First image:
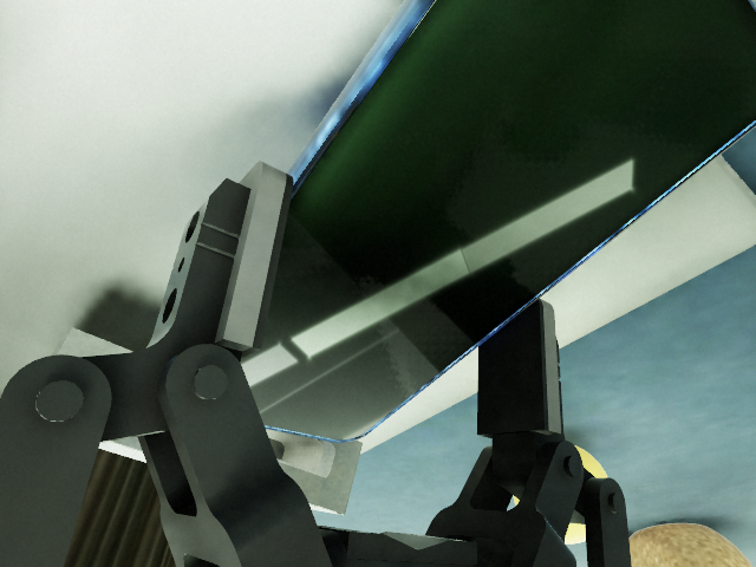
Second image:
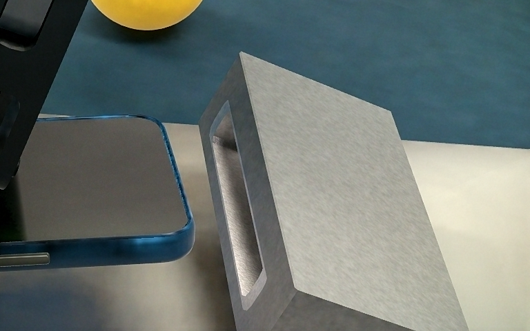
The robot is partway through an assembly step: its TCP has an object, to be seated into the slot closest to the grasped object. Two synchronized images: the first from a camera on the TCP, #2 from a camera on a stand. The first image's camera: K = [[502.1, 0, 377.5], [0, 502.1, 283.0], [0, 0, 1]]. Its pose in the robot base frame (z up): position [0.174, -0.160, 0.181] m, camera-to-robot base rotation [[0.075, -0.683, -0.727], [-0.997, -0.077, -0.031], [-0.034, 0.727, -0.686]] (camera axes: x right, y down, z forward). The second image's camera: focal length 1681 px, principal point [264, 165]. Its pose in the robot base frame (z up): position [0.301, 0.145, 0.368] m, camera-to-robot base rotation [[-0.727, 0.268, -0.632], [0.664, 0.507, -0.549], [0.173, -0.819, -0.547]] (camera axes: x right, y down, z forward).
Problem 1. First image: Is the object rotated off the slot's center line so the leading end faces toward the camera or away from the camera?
toward

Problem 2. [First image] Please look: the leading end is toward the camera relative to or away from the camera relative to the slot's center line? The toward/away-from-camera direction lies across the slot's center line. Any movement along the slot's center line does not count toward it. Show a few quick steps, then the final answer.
The first image: leading end at [259, 417], slot at [229, 424]
The second image: leading end at [180, 181], slot at [235, 199]
Let g be the gap along the axis, d the offset away from the first image's camera, and s the offset downward in the first image
s ≈ -1.1 mm
In the first image it looks 9.4 mm out along the axis: 0.34 g + 0.94 d + 0.01 s = 9.4
In the second image it looks 16.4 mm out along the axis: 0.93 g + 0.36 d - 0.03 s = 16.4
Solving: g = 16.0 mm, d = 4.2 mm
Answer: away

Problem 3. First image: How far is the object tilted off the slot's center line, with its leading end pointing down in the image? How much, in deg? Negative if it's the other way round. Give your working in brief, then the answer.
Leading end at [259, 417]
50 mm back along its center line: [341, 333]
If it were straight, that would be at [336, 406]
The difference has a component of 74.6 px up in the image
At about 3.76 px/mm, that's 74.6 / 3.76 = 19.8 mm
Its rear end leans asin(19.8 / 50) = 23° that way, so its leading end points down in the image
Answer: +23

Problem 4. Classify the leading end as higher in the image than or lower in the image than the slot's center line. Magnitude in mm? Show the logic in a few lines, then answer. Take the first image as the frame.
Leading end at [259, 417], slot at [229, 424]
Gap along the axis ≈ 15.9 mm
Pushed straight in, it lands at [241, 419]
Its miss has a component of 3.2 px up in the image
Scale that way ≈ 2.9 px/mm
Offset = 3.2 / 2.9 = 1.1 mm
Answer: higher, 1.1 mm

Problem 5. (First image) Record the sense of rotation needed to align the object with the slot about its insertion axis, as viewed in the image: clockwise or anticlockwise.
clockwise

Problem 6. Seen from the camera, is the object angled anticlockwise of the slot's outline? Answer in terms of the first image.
Yes
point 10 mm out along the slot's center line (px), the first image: [240, 423]
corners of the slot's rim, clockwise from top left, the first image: [127, 367], [325, 443], [317, 472], [110, 400]
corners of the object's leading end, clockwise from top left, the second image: [164, 118], [198, 224], [197, 253], [163, 144]
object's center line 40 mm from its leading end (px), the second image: [37, 188]
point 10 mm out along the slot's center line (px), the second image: [204, 188]
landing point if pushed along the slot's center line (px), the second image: [229, 199]

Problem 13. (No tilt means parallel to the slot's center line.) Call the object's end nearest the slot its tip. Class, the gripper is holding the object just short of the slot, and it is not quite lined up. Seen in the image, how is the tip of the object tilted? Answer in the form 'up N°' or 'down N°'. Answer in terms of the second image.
up 22°

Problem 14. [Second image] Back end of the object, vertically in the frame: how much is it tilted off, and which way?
22°, down

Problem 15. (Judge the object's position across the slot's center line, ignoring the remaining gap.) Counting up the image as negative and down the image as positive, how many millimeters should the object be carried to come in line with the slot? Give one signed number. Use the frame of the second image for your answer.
-0.7 mm

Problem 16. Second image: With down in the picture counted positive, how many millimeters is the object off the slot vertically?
0.7 mm
